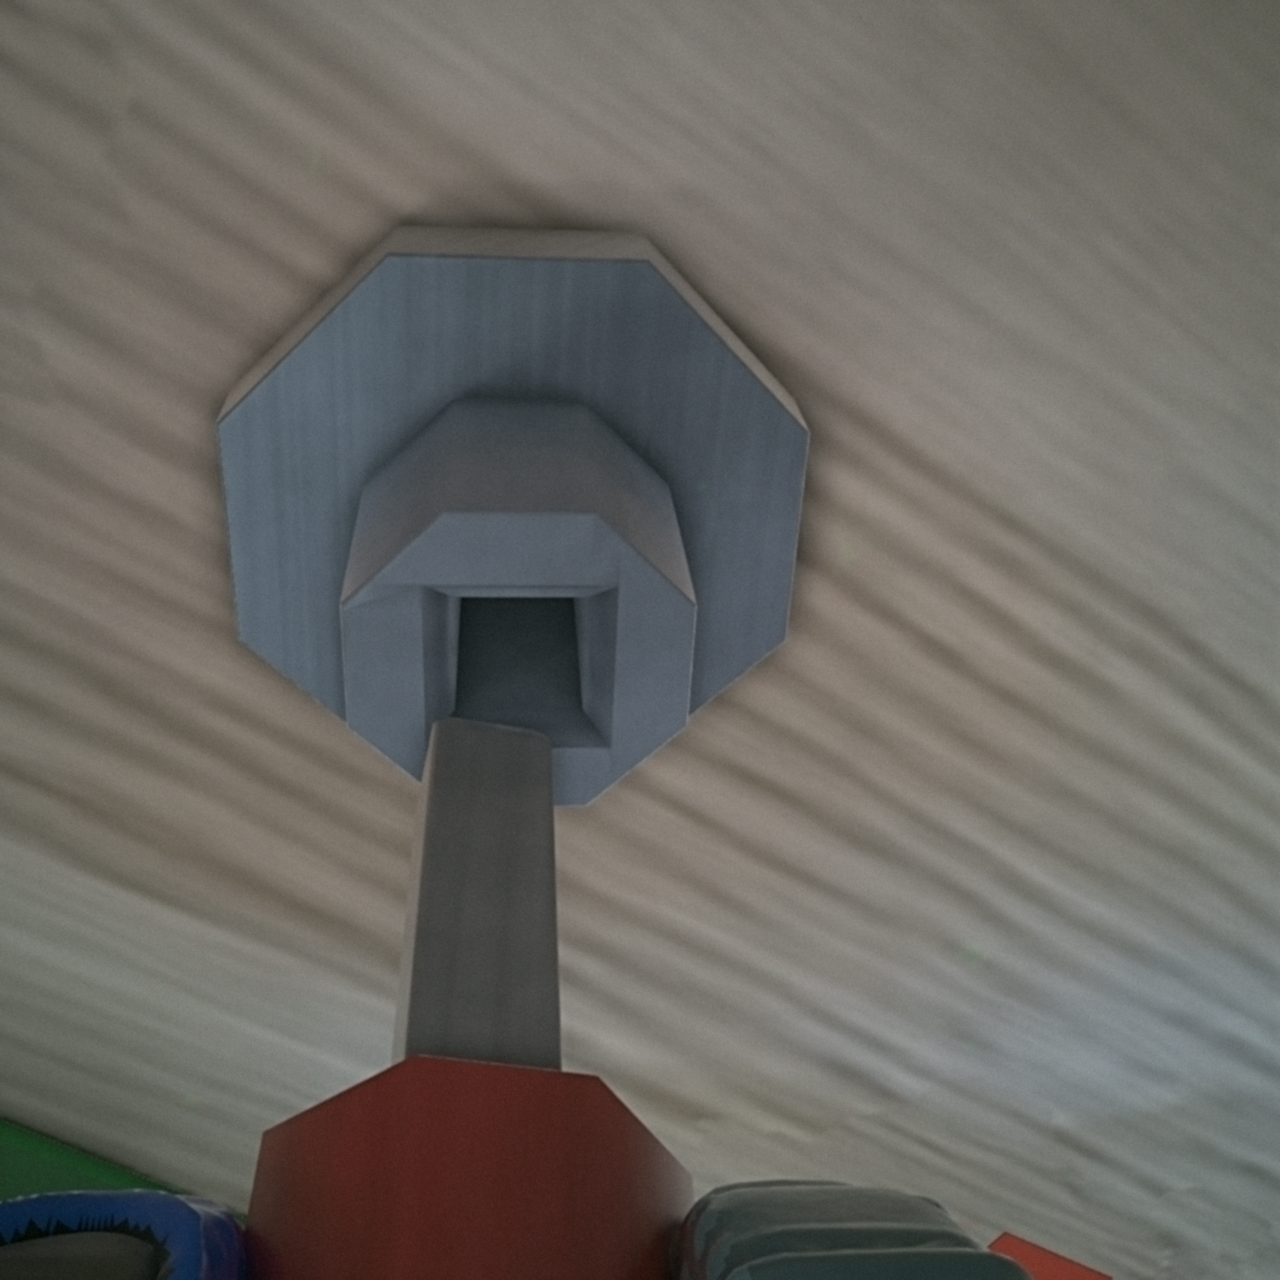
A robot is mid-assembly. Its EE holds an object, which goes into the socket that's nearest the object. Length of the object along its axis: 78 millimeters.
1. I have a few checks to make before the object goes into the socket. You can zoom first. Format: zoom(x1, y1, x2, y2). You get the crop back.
zoom(180, 510, 810, 1140)
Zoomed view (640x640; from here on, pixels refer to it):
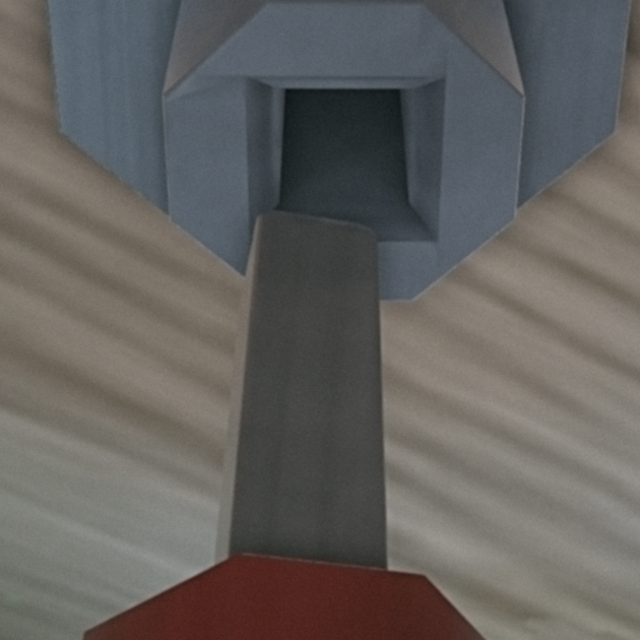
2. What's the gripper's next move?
Twist the object 11° counterclockwise, as seen from its rear end. Move the object 2.4 mm right and 2.7 mm closer to the camera. Then push it straight in.
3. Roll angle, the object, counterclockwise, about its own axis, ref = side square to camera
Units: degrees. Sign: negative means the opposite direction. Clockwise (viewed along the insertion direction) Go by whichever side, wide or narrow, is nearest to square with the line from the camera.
-9
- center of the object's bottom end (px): x=308, y=252
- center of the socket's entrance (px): x=345, y=161
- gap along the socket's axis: 6.9 mm
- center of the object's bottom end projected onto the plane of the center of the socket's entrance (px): x=309, y=194
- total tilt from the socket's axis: 1°
